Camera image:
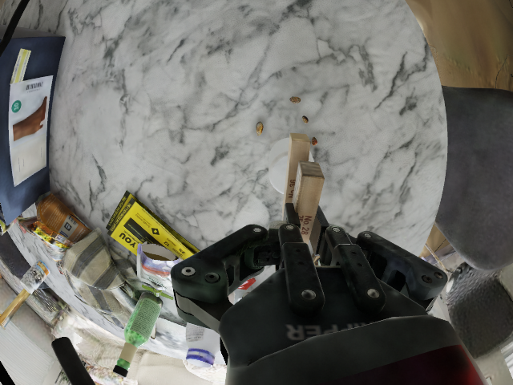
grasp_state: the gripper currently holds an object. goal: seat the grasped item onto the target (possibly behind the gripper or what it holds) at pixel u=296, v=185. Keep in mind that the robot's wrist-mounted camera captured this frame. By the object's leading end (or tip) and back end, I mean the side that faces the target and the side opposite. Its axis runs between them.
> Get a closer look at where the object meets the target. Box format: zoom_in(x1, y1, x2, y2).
zoom_in(240, 90, 440, 290)
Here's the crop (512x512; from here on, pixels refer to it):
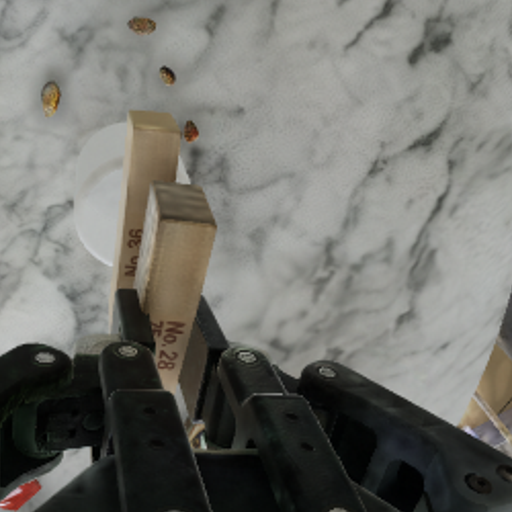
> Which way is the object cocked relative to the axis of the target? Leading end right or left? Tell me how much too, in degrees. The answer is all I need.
0.8 degrees right
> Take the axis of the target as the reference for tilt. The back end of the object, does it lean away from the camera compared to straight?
Yes
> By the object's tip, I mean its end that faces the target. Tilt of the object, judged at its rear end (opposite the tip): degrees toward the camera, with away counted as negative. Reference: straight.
-2.9°
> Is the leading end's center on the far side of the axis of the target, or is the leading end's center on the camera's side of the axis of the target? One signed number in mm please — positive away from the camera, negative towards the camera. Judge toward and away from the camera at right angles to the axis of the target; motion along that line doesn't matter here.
11
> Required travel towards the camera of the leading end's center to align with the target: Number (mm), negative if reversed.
11
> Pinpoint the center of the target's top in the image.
(144, 245)
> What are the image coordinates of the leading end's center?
(155, 295)
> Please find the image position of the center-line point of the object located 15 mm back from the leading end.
(159, 324)
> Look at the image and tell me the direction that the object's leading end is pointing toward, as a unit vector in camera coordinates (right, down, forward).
[0.08, -0.51, 0.86]
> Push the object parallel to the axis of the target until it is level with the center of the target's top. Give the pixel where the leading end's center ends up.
(152, 275)
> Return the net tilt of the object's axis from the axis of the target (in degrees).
3.0
